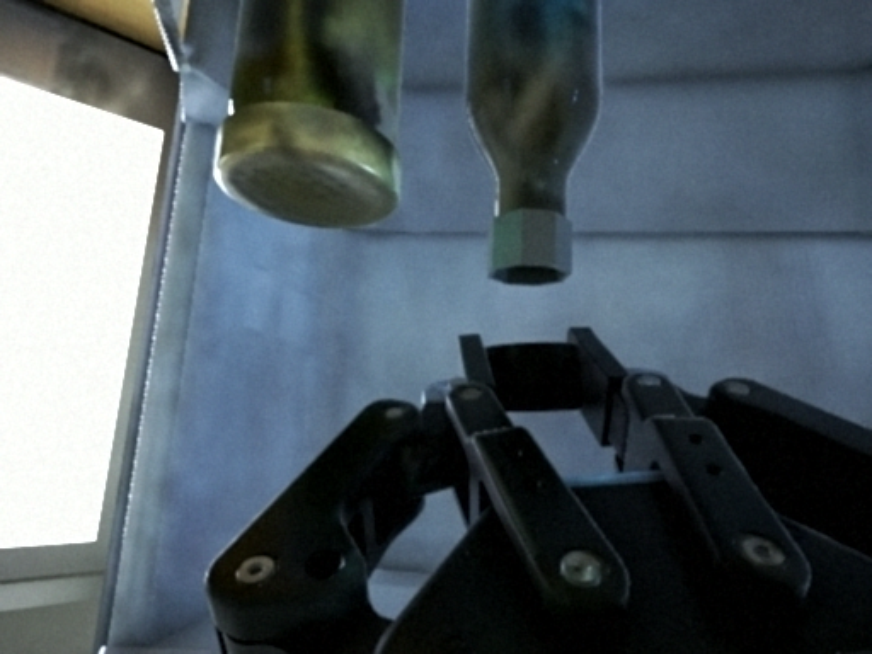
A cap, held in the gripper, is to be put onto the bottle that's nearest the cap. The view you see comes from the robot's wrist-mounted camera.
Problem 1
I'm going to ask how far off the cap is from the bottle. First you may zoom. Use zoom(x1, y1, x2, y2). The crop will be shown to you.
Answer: zoom(380, 260, 630, 510)
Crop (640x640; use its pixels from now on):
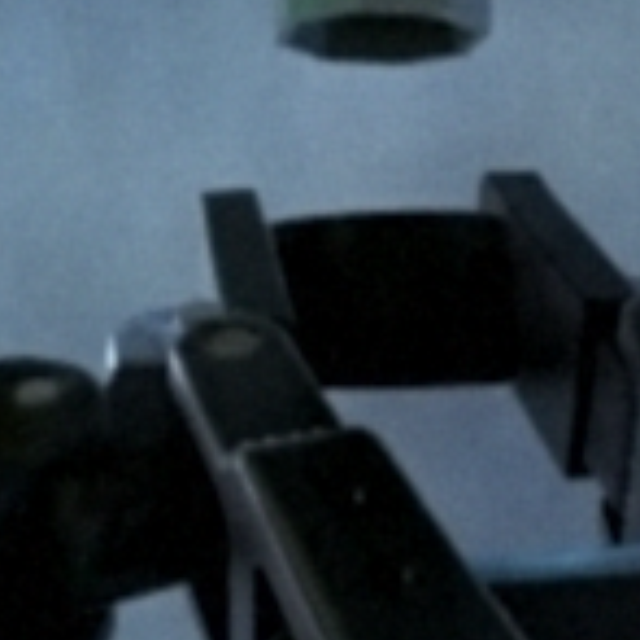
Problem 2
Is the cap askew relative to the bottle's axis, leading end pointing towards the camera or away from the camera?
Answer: towards
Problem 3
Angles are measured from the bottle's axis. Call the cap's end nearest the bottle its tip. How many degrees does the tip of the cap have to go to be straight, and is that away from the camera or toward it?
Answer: 3°, away from the camera
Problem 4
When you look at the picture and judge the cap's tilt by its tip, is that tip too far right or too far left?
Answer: The tip is too far left.
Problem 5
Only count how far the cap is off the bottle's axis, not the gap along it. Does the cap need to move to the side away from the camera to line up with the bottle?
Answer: No
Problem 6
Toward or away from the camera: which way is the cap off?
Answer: Away from the camera
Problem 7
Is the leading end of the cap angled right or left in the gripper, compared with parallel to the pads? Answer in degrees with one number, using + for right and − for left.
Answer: 1
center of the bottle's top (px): (379, 39)
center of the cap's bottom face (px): (380, 221)
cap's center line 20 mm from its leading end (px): (389, 387)
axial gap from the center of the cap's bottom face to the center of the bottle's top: 20.6 mm
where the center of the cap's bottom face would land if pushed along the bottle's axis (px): (382, 57)
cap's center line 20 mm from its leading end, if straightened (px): (378, 387)
